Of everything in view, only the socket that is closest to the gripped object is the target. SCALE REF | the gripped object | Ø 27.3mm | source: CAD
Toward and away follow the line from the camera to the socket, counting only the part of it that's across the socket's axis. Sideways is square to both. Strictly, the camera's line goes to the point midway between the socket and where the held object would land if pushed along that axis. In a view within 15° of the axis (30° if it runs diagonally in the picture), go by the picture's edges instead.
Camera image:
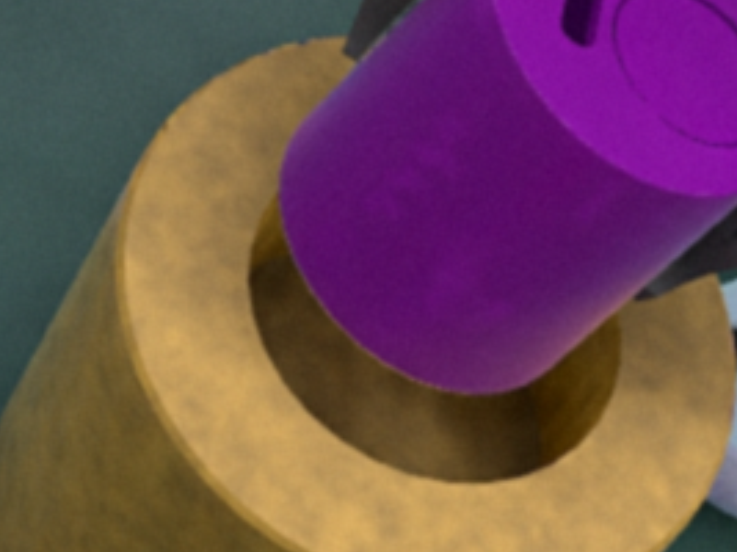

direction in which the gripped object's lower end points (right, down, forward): [-0.58, 0.54, 0.61]
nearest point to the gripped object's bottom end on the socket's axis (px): (462, 272)
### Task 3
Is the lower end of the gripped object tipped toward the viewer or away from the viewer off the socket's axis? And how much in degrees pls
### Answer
9° toward
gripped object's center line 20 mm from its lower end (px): (570, 108)
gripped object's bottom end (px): (427, 242)
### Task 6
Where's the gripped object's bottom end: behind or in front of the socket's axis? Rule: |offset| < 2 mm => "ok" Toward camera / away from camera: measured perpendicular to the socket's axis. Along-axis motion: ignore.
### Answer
ok
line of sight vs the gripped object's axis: 47°
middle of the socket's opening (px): (438, 306)
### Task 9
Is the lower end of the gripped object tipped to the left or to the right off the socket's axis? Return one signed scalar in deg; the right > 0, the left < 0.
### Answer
-9
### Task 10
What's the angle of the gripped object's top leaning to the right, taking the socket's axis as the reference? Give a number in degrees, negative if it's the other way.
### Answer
+9
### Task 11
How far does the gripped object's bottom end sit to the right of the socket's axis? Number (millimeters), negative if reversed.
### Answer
-4
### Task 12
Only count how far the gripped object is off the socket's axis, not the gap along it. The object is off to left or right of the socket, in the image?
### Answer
Left
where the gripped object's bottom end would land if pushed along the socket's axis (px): (404, 277)
